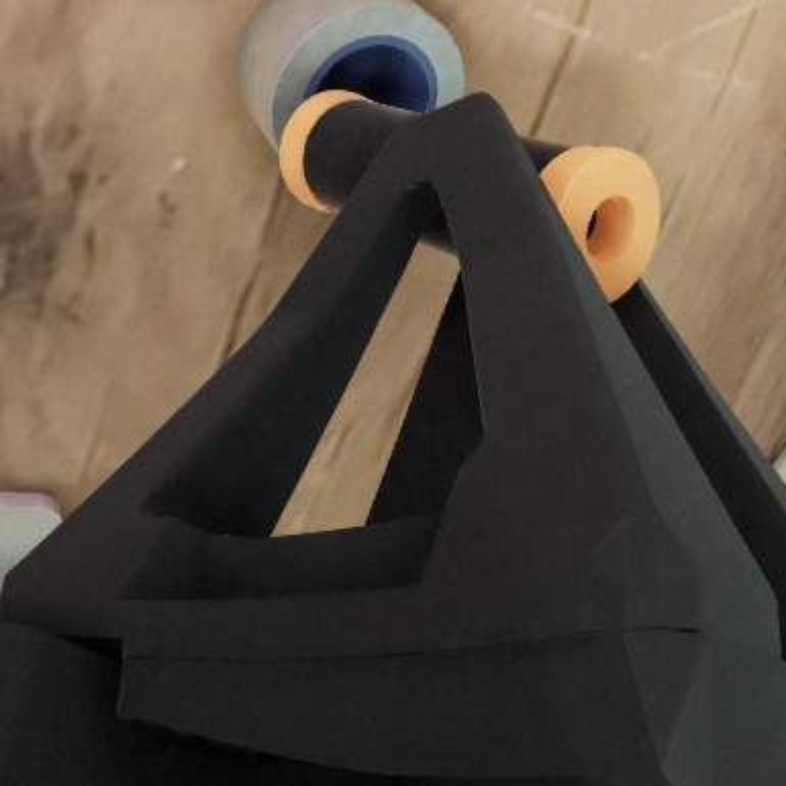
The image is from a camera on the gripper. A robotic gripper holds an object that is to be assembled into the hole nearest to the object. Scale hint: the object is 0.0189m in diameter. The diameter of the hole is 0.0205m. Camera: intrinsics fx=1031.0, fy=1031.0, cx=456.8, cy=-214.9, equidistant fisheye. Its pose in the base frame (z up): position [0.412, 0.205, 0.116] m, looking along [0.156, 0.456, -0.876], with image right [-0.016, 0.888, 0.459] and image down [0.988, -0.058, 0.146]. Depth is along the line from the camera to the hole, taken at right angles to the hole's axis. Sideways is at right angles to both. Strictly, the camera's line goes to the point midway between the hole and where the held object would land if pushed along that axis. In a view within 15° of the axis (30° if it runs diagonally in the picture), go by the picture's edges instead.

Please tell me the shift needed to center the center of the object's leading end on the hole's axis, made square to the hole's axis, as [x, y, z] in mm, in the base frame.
[-3.1, 9.8, 0.0]

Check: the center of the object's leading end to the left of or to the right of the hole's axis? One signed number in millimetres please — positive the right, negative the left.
-9.8

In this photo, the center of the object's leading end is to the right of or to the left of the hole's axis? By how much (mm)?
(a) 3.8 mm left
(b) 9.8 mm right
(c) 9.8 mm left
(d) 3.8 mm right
c

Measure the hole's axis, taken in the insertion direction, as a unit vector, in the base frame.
[0.00, 0.00, -1.00]

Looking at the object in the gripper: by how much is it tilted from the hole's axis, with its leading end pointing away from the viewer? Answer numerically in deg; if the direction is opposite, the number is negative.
3

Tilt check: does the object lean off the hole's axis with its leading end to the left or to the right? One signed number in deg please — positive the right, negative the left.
-19

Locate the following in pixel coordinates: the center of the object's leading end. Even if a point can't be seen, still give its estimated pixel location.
(330, 149)

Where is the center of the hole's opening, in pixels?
(371, 103)

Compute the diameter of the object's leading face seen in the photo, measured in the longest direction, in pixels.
120

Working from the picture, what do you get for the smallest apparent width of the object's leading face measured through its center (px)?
100

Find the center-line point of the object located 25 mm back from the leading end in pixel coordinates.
(432, 181)

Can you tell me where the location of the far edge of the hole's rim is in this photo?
(404, 141)

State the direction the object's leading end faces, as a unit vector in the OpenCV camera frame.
[-0.65, 0.10, 0.75]

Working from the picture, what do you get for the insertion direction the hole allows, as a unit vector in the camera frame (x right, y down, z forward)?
[-0.46, -0.15, 0.88]

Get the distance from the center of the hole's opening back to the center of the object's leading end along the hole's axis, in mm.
6.8

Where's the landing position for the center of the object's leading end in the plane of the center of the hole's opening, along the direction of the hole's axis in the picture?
(315, 130)

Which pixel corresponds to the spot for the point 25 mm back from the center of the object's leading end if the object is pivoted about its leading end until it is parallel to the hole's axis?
(397, 230)
